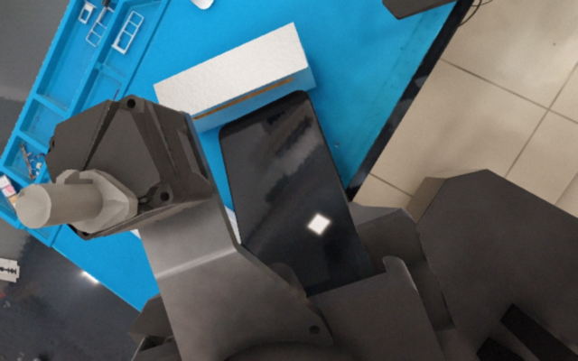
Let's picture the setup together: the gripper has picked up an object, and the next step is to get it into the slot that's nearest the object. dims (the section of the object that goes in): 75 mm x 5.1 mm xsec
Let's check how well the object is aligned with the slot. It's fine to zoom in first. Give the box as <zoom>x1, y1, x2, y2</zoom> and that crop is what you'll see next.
<zoom>60, 40, 380, 360</zoom>
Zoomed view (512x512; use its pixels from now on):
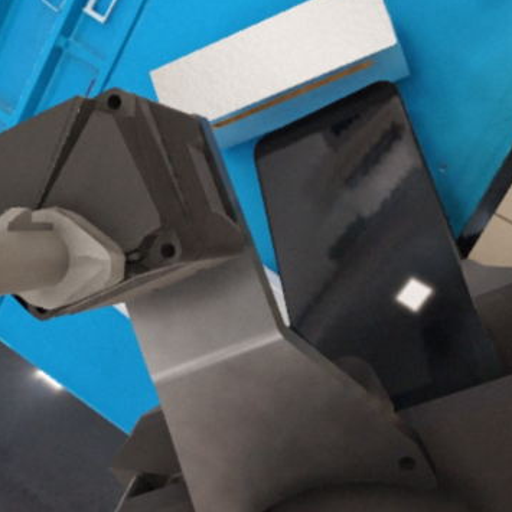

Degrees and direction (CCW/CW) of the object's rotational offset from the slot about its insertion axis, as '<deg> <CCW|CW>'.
2 CCW

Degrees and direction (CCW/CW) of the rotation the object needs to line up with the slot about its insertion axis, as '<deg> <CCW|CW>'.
2 CW

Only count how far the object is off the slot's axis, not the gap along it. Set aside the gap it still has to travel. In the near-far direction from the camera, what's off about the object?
It's too far from the camera.

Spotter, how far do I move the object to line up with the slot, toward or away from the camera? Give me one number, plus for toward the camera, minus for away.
+6.7 mm

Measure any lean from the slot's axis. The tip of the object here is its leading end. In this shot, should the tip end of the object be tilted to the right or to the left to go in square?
It should be tilted to the left.

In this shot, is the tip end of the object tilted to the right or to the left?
It's tilted to the right.

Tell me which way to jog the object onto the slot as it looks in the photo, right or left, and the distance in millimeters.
Left, 12.6 millimeters

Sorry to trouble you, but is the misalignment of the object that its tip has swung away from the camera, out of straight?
Yes
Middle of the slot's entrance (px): (287, 96)
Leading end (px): (321, 110)
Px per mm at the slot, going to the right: 2.2
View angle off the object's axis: 53°
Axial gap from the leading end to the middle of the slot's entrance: 8.7 mm
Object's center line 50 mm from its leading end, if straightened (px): (355, 211)
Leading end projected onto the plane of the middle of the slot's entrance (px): (315, 92)
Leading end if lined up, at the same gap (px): (293, 114)
